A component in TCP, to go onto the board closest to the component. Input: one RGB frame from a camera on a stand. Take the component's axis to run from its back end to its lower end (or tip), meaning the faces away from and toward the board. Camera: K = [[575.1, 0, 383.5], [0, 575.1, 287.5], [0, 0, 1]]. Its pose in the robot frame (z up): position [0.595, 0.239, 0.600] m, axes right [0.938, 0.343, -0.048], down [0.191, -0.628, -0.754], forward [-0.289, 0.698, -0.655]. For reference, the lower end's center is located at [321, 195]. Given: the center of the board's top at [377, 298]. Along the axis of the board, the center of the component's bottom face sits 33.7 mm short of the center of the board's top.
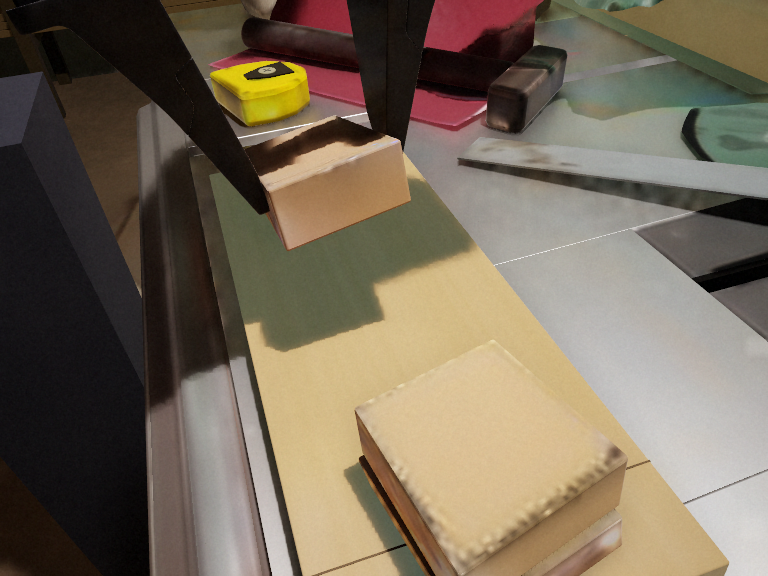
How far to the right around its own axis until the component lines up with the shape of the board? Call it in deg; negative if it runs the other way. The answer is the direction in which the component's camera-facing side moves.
-2
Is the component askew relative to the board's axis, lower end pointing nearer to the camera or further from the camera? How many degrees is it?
nearer, 16°
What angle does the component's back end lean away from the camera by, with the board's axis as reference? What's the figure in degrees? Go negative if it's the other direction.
16
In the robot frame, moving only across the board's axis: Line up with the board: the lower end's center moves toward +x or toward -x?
+x
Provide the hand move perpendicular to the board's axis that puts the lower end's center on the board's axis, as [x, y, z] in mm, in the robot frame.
[24.0, -11.5, 0.0]
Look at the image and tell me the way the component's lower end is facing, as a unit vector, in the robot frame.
[0.32, -0.14, -0.94]
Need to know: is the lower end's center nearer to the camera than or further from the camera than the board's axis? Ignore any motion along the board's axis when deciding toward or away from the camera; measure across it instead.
further
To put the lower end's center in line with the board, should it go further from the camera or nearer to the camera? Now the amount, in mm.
nearer, 21 mm
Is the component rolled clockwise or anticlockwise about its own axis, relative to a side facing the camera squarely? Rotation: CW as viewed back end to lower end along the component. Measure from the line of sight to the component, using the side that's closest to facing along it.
anticlockwise
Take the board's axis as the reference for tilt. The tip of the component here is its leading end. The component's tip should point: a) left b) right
a
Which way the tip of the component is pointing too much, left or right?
It points too much to the right.
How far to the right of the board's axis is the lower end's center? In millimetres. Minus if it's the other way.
-16
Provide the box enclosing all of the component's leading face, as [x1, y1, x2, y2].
[253, 157, 420, 253]
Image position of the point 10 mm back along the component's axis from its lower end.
[312, 169]
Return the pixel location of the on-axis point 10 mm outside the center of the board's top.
[376, 277]
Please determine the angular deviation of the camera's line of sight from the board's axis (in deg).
48°
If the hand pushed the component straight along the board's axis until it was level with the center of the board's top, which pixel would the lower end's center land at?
[331, 267]
